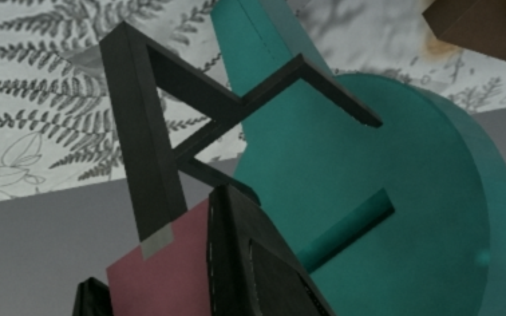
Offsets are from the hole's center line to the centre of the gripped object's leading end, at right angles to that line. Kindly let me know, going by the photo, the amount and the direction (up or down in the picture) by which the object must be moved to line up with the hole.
Down, 22.7 mm
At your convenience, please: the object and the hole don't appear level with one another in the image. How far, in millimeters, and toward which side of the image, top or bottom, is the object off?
Toward the top, 22.7 mm
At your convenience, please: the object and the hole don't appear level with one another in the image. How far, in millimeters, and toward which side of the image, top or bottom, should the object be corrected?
Toward the bottom, 22.7 mm
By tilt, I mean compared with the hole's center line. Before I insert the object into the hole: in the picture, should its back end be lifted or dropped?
Dropped
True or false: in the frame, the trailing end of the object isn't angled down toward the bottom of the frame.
True
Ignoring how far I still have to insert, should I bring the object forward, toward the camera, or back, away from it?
I should bring it back.
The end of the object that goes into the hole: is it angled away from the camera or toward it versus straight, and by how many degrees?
Away from the camera, 6°
